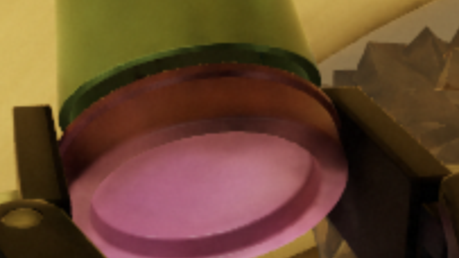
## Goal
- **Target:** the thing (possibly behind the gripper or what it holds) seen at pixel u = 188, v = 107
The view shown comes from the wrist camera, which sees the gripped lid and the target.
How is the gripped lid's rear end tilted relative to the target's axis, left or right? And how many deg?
2° right
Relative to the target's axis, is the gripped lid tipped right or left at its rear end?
right
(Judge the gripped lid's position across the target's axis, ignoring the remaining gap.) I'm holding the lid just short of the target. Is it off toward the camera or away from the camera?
It's off away from the camera.
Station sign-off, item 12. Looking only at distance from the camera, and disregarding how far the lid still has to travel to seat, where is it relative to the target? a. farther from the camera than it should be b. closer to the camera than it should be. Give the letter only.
a
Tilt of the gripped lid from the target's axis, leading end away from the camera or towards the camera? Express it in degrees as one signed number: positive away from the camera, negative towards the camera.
12
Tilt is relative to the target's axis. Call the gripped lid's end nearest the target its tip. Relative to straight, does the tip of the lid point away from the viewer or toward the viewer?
away
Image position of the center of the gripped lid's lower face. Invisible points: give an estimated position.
(193, 155)
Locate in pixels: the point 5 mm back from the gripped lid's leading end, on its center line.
(199, 180)
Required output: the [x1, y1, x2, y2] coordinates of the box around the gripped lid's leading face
[50, 62, 337, 231]
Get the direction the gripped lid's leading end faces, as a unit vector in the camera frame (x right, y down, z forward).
[-0.09, -0.74, 0.67]
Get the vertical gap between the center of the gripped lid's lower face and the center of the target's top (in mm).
7.5
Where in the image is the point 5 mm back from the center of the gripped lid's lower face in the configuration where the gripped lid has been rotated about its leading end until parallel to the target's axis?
(199, 183)
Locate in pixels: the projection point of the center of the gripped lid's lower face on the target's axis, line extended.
(196, 148)
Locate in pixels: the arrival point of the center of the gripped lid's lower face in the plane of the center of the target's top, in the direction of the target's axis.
(186, 115)
